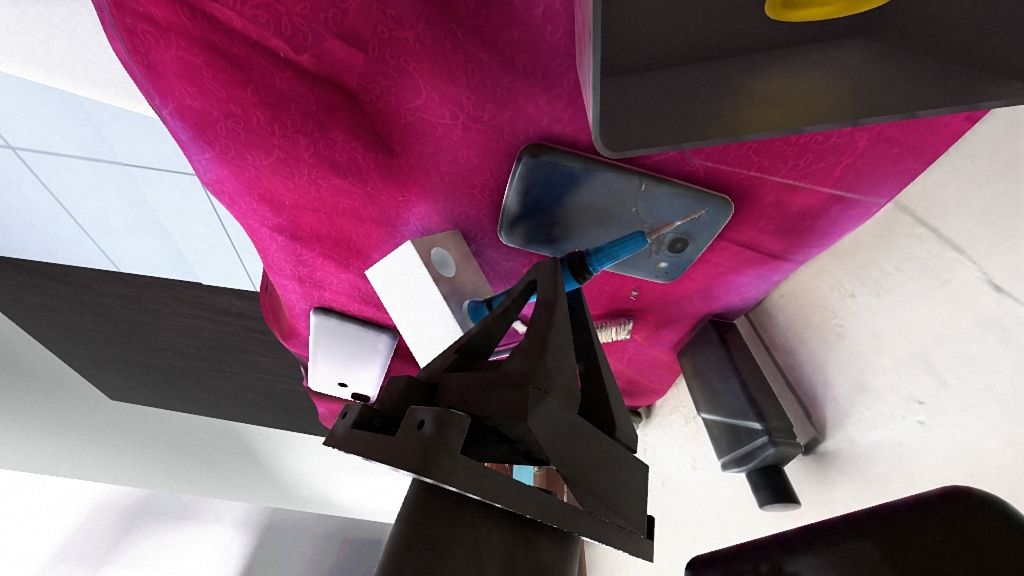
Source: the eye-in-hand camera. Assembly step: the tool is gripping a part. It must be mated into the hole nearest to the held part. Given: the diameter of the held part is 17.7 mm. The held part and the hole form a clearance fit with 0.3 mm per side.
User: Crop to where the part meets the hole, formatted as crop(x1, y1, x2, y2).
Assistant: crop(430, 280, 530, 380)
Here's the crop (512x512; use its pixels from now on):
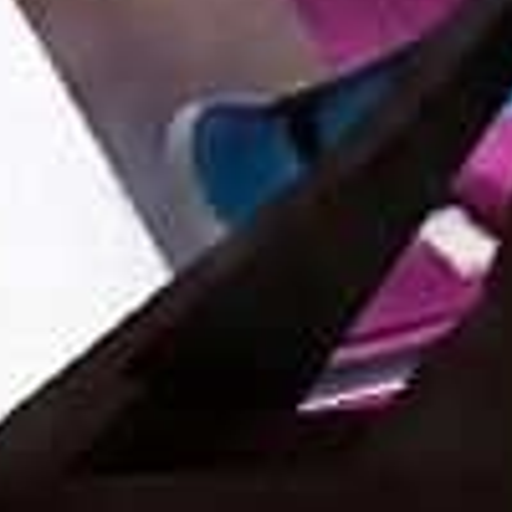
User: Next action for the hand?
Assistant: Move the part 2 mm toward the camera. Then guide it straight in.
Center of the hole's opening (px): (225, 181)
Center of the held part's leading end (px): (243, 173)
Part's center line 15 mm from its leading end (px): (347, 126)
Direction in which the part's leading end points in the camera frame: [-0.79, 0.37, 0.49]
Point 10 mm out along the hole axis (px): (293, 147)
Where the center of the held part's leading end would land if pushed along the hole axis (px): (233, 177)
